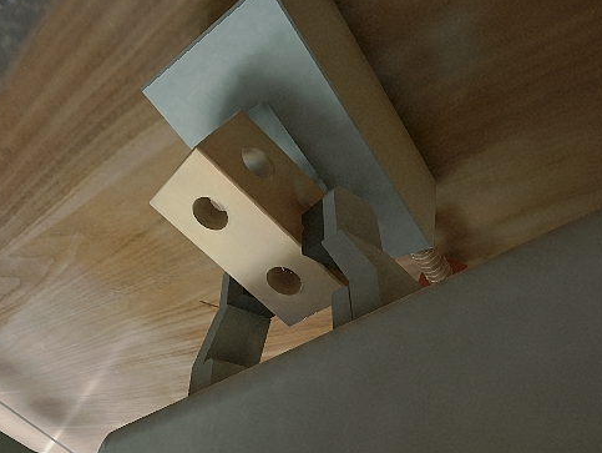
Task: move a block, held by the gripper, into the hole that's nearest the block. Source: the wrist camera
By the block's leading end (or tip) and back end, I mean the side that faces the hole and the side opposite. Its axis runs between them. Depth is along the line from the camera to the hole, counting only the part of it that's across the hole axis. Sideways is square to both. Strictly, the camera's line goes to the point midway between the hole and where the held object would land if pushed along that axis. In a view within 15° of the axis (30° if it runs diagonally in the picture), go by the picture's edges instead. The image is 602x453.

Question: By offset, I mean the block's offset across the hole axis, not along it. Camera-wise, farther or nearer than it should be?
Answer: Nearer

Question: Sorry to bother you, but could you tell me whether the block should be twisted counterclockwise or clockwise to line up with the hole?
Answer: Clockwise

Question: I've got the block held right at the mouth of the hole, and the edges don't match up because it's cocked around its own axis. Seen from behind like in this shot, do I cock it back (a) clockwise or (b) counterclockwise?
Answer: a

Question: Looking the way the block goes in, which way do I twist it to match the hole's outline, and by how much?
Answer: Clockwise, 13°

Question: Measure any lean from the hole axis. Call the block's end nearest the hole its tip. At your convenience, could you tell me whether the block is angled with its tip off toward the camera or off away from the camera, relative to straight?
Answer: Away

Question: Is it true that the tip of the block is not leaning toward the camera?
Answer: Yes

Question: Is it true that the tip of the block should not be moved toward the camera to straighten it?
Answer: No

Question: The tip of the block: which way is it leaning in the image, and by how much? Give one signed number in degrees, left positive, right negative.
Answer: -3°
